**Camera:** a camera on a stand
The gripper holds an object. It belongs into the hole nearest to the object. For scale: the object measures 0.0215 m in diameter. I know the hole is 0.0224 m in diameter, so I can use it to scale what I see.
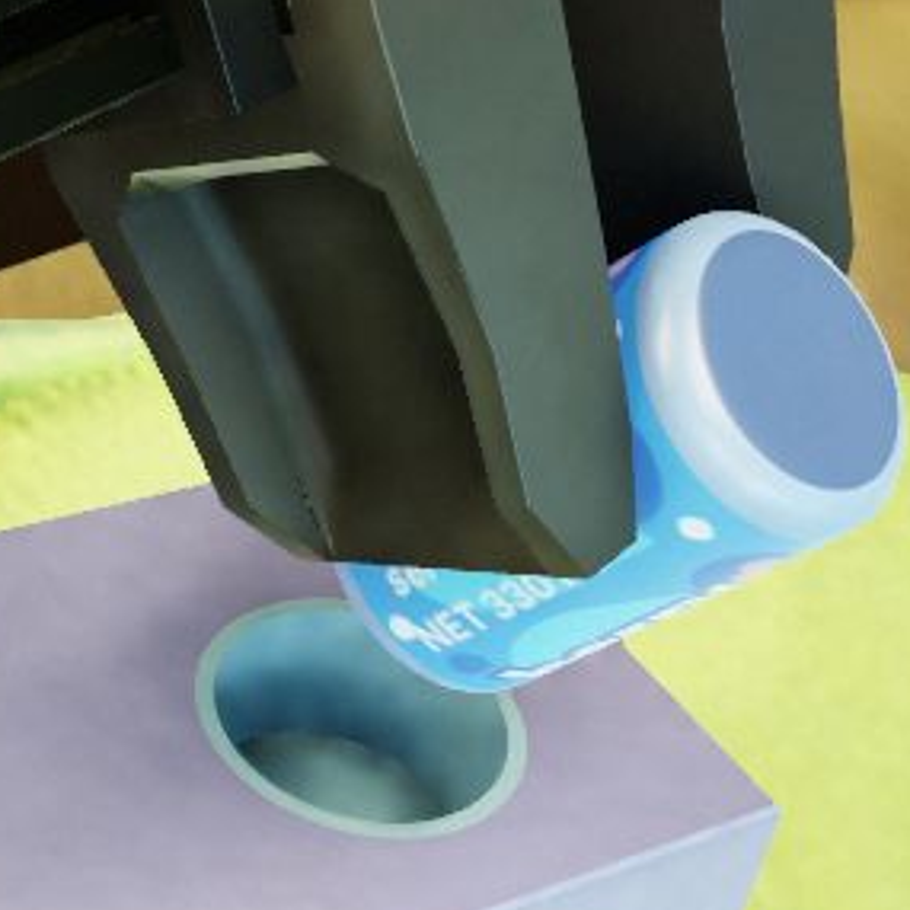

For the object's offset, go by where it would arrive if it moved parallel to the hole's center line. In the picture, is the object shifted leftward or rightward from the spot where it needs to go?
It's shifted rightward.

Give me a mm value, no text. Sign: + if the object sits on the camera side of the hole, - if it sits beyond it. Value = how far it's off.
0.6

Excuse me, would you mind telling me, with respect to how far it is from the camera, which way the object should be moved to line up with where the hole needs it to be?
Farther from the camera

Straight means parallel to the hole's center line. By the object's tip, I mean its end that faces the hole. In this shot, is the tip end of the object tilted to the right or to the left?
It's tilted to the left.

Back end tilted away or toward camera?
toward

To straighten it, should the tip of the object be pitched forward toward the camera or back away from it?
The tip should be pitched forward toward the camera.

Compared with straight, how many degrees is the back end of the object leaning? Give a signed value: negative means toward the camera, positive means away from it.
-19°
